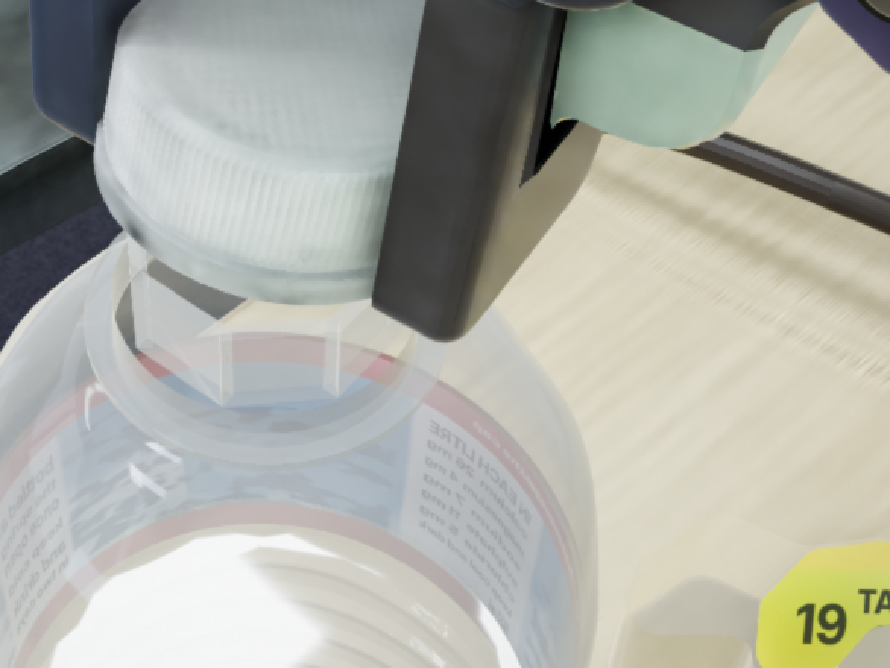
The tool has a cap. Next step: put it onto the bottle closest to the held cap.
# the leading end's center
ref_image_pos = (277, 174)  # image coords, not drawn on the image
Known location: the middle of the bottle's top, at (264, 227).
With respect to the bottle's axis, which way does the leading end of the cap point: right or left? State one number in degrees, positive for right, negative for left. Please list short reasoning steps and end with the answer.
Leading end at (277, 174)
10 mm back along its center line: (299, 74)
If it were straight, that would be at (278, 83)
The difference has a component of 21.0 px right
At about 13.56 px/mm, that's 21.0 / 13.56 = 1.5 mm
Its top leans asin(1.5 / 10) = 9° that way, so its leading end points left
So: -9

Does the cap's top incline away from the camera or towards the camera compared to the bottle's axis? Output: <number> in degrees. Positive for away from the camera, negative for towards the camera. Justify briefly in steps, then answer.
Leading end at (277, 174)
10 mm back along its center line: (299, 74)
If it were straight, that would be at (278, 83)
The difference has a component of 10.8 px away from the camera
At about 9.45 px/mm, that's 10.8 / 9.45 = 1.1 mm
Its top leans asin(1.1 / 10) = 6° that way, so its leading end points towards the camera
So: 6

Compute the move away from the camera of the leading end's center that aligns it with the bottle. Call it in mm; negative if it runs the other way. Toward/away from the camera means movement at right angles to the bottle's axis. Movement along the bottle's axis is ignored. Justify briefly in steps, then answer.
Leading end at (277, 174), bottle at (264, 227)
Gap along the axis ≈ 4.7 mm
Pushed straight on, it lands at (277, 214)
Its miss has a component of 12.8 px away from the camera
Scale that way ≈ 9.44 px/mm
Offset = 12.8 / 9.44 = 1.4 mm
So: -1.4

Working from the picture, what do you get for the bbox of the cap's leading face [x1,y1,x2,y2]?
[93, 60, 461, 306]

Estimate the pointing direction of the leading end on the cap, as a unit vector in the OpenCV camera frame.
[-0.08, 0.74, 0.67]
